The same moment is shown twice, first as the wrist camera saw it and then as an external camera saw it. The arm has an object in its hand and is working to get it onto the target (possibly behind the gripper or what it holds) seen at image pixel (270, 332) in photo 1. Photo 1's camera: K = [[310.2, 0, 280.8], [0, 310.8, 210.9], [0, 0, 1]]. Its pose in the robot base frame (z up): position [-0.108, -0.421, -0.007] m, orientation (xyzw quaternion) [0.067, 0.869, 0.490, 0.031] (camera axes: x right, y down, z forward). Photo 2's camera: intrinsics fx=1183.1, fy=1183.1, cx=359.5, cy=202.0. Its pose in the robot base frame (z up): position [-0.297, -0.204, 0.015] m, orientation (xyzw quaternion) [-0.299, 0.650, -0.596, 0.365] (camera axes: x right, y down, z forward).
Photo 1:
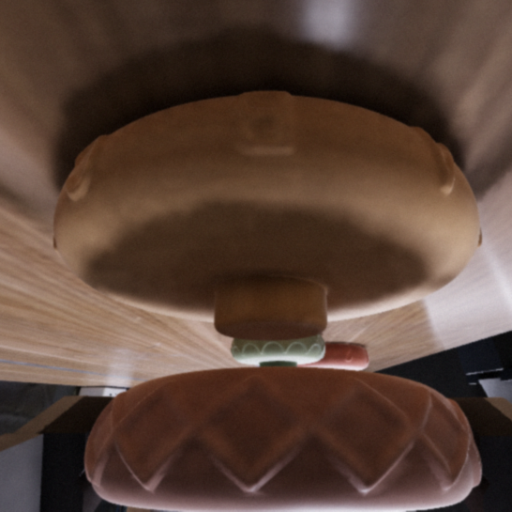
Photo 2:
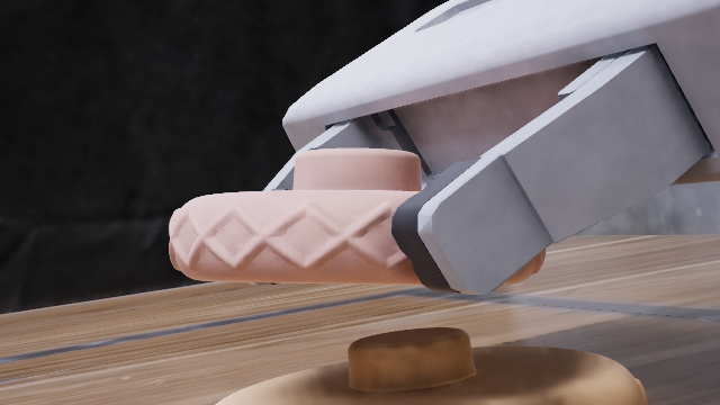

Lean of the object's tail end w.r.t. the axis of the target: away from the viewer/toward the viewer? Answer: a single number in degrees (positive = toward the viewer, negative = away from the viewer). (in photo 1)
+9
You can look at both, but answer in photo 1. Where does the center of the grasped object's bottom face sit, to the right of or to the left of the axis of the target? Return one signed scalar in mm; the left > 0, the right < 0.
-2.6
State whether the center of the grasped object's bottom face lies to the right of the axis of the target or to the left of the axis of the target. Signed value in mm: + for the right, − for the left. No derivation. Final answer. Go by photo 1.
+2.6
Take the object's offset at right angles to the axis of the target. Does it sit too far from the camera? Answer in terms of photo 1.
Yes.
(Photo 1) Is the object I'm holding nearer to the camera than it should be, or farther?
It's farther than it should be.
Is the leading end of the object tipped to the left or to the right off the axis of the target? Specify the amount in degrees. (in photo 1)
1° right
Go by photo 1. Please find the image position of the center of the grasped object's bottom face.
[282, 401]
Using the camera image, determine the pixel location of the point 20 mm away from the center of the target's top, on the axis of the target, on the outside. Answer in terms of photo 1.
[270, 441]
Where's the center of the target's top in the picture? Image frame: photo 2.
[407, 336]
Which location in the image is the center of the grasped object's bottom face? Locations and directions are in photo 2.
[356, 281]
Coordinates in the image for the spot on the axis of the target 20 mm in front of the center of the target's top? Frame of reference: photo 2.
[396, 242]
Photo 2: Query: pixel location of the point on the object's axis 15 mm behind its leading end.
[357, 208]
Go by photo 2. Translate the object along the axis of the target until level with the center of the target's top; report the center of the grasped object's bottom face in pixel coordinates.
[364, 346]
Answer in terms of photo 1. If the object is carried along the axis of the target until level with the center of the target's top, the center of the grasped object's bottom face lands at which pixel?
[281, 340]
